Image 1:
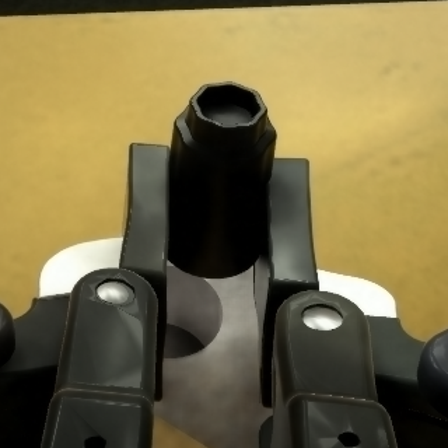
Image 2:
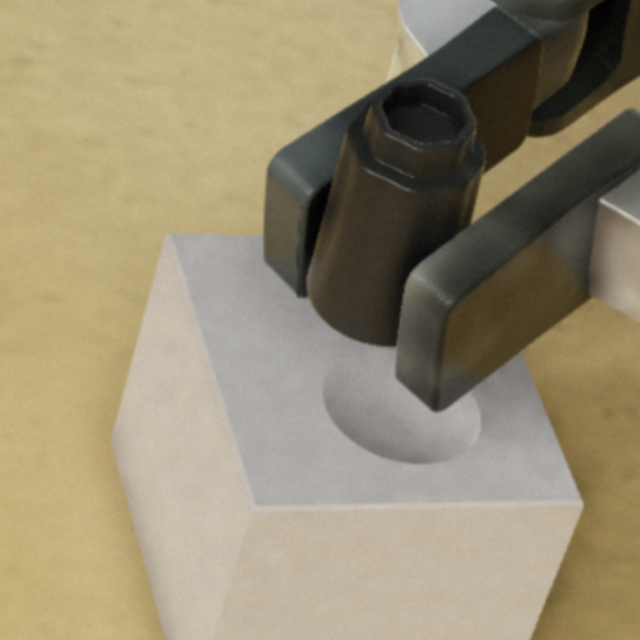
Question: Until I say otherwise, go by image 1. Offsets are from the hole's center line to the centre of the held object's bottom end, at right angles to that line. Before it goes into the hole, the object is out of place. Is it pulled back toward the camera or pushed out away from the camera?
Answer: Pushed out
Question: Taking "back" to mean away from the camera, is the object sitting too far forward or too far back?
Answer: too far back
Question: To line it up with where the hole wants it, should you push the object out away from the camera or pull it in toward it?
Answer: Pull in
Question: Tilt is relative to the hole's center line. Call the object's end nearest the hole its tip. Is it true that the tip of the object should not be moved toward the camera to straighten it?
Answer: Yes
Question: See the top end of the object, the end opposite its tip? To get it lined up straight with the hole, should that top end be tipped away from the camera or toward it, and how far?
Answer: Toward the camera, 6 degrees.
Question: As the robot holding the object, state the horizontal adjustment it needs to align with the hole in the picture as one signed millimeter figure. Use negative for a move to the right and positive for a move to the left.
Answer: +5.4 mm
